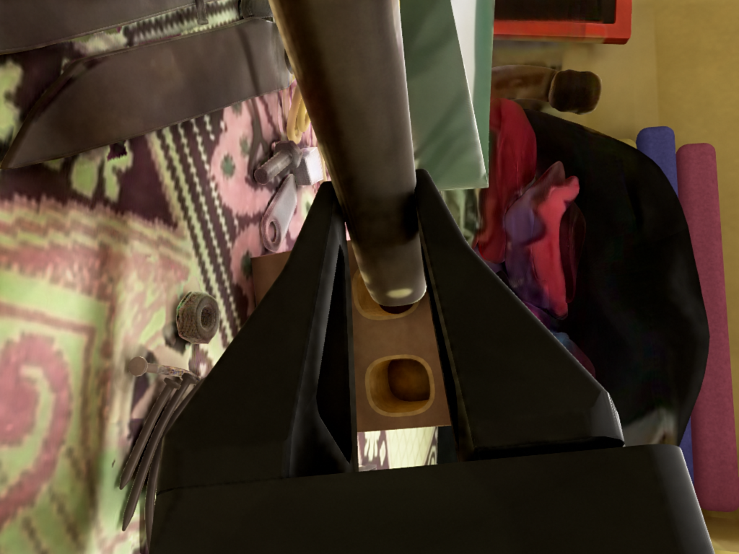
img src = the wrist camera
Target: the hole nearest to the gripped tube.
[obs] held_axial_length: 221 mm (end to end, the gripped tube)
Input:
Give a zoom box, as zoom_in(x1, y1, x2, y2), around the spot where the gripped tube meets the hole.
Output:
zoom_in(280, 130, 500, 350)
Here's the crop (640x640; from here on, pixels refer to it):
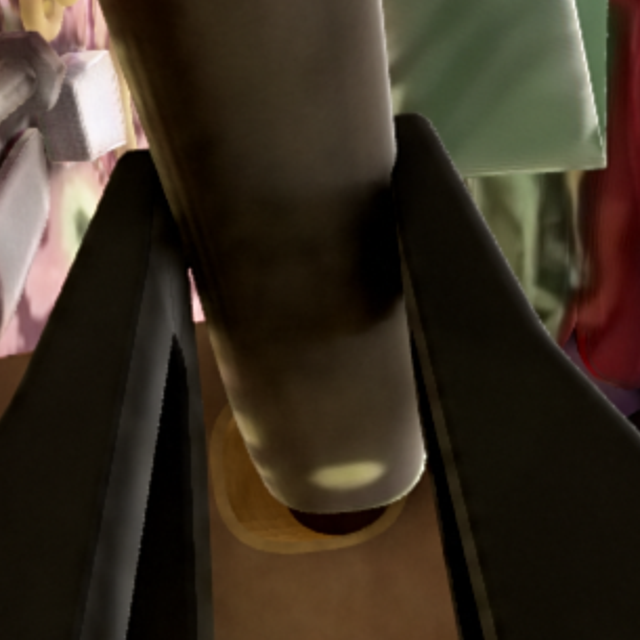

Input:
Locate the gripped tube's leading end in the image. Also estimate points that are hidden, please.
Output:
x=342, y=449

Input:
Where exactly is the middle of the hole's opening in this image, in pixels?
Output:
x=308, y=463

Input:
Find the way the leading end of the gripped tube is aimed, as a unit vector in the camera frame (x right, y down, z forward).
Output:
[0.12, 0.35, 0.93]

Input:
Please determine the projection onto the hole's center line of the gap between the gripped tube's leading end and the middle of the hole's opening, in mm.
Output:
2.9

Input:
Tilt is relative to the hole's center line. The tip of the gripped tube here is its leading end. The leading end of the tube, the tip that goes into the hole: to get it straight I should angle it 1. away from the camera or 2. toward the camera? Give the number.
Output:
2

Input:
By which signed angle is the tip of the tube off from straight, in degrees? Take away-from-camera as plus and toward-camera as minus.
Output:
+9.8°

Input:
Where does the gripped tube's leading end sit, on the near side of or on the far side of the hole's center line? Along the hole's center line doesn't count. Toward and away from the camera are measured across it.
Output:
Near side

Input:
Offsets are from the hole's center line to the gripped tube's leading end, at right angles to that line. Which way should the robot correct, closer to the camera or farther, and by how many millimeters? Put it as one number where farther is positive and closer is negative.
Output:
+4.7 mm

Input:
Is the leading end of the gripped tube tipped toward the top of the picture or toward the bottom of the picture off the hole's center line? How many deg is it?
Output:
19.3° down

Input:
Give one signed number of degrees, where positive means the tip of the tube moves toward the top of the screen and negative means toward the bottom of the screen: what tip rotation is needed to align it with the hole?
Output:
19.3
